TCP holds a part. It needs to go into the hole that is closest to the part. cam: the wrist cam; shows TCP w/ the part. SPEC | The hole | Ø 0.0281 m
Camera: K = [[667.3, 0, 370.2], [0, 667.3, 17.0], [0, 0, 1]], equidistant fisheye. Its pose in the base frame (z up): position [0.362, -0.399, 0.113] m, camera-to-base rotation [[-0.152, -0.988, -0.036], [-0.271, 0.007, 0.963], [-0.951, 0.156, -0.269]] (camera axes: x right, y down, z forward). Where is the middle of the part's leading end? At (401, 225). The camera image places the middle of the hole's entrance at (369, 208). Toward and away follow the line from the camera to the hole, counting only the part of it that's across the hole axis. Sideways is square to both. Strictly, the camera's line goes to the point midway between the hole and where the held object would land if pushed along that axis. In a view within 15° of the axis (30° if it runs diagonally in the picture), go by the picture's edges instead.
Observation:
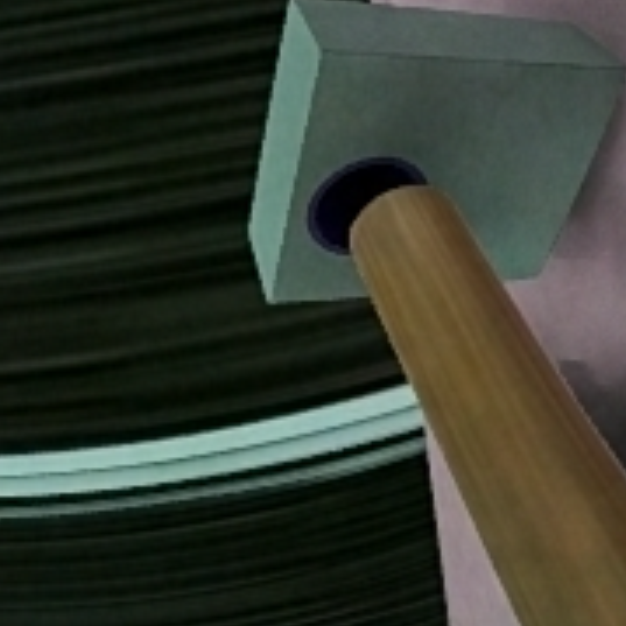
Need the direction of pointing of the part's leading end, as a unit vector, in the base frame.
[0.41, 0.91, -0.02]
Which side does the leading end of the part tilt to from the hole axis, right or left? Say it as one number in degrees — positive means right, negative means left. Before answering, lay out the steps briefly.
Leading end at (401, 225)
50 mm back along its center line: (489, 391)
If it were straight, that would be at (493, 390)
The difference has a component of 3.6 px left
At about 5.34 px/mm, that's 3.6 / 5.34 = 0.7 mm
Its tail end leans asin(0.7 / 50) = 1° that way, so its leading end points right
So: +1
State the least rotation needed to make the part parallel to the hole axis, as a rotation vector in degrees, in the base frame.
[1, 0, 0]
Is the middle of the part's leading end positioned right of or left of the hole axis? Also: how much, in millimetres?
right, 5.2 mm
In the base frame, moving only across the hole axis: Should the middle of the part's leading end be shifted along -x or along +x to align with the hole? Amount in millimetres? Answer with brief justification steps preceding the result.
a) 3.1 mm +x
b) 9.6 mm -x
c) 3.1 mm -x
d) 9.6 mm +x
Move right ≈ -5.2 mm, along [0.29, -0.13, -0.95]
Move farther from the camera ≈ 1.9 mm, along [-0.86, 0.39, -0.32]
x: -5.2 × 0.29 + 1.9 × -0.86 = -3.1 mm
So: c
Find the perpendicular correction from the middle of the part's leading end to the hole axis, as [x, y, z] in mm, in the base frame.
[-3.2, 1.5, 4.3]
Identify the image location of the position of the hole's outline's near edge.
(349, 172)
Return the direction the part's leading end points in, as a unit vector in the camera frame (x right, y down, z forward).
[-0.29, -0.40, 0.87]
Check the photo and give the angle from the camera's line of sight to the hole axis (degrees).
45°
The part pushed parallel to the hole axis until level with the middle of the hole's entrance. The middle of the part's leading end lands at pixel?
(385, 194)
